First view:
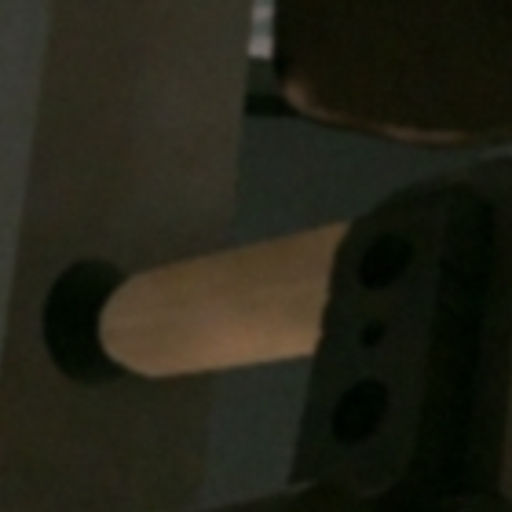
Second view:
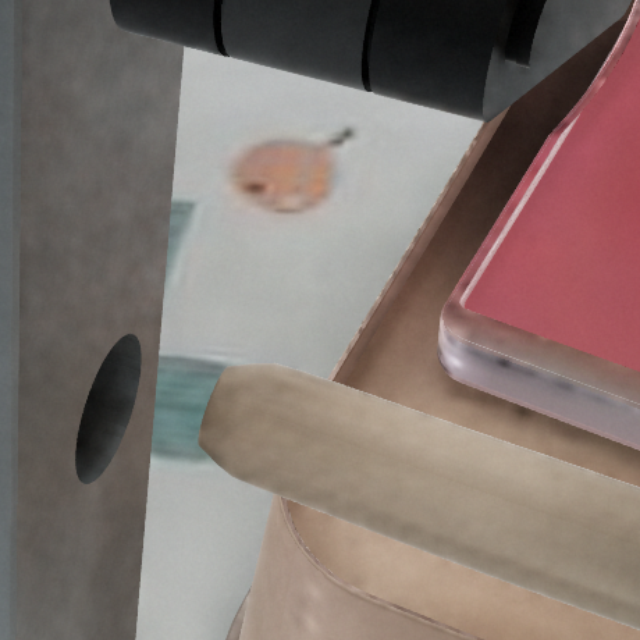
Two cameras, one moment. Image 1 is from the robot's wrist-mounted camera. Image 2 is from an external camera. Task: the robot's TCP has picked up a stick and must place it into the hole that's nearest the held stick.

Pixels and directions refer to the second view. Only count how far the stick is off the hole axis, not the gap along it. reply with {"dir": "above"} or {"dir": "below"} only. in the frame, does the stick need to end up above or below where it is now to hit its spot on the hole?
{"dir": "below"}
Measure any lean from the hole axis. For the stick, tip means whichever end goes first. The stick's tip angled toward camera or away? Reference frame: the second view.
toward
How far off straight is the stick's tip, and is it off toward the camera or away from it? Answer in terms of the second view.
5°, toward the camera
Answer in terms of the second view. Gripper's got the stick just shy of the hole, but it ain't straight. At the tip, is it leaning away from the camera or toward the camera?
Toward
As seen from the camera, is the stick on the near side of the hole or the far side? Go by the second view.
far
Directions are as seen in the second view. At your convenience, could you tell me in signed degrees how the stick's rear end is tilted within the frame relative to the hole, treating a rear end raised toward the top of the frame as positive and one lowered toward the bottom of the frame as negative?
-2°
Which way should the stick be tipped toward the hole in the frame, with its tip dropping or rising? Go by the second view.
dropping
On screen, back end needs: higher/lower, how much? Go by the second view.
Higher, 2°
